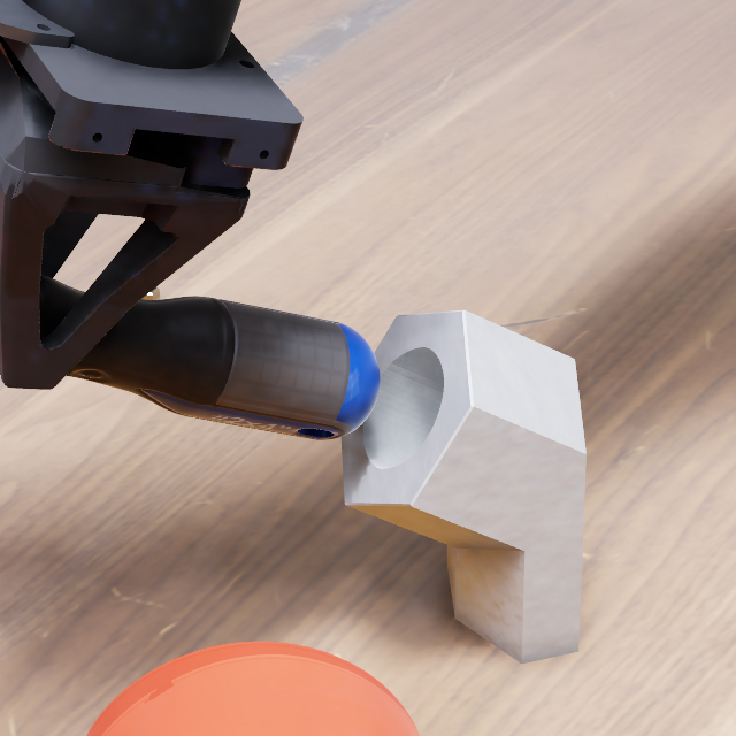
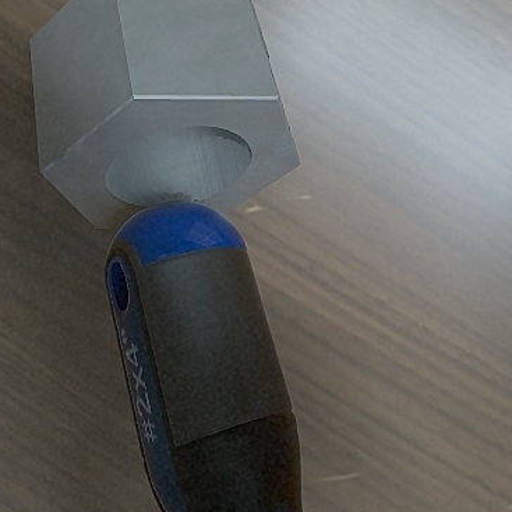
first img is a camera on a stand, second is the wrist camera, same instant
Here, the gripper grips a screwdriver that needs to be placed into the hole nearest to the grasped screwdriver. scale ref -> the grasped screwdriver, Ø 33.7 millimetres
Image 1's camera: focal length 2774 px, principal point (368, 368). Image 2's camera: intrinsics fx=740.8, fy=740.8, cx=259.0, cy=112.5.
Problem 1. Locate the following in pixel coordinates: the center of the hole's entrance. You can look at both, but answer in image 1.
(402, 407)
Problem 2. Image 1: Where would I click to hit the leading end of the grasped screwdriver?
(369, 389)
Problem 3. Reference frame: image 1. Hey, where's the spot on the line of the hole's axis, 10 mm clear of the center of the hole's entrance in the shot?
(375, 396)
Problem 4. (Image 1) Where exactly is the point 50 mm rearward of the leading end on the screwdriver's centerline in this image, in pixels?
(213, 359)
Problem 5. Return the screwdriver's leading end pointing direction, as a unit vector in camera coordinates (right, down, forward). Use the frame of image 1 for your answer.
[0.86, 0.17, 0.48]
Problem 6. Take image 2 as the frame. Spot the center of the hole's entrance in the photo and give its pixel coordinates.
(179, 169)
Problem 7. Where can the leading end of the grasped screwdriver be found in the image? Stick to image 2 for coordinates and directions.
(162, 208)
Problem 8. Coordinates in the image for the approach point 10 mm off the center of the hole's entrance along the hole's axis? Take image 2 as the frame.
(186, 204)
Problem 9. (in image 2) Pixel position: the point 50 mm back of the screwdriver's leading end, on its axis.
(215, 423)
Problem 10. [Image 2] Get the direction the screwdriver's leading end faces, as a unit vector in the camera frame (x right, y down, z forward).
[-0.28, -0.88, 0.39]
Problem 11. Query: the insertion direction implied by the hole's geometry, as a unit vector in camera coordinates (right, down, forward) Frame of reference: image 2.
[-0.23, -0.80, 0.55]
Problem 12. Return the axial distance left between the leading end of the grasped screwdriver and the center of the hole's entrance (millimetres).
9 mm
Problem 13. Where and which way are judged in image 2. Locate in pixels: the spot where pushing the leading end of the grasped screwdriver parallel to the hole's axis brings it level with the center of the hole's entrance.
(157, 177)
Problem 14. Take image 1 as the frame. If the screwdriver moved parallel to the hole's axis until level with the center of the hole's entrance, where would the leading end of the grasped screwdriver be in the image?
(394, 399)
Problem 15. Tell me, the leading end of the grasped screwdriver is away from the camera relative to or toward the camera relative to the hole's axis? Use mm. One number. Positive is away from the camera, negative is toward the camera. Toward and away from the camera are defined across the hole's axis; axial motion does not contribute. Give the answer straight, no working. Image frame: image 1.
+6
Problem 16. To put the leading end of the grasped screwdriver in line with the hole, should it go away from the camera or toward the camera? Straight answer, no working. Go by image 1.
toward
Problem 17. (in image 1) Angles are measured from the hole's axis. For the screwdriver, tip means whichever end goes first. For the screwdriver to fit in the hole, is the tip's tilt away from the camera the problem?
No
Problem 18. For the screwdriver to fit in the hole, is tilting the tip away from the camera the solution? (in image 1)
Yes
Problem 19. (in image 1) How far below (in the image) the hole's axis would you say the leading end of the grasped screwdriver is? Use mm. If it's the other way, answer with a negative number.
-1
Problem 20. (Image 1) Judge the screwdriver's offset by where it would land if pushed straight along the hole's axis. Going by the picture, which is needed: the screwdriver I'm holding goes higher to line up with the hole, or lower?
lower
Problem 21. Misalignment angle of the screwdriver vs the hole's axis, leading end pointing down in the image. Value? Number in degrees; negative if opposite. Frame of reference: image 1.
-10
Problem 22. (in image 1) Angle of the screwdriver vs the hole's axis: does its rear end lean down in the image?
yes
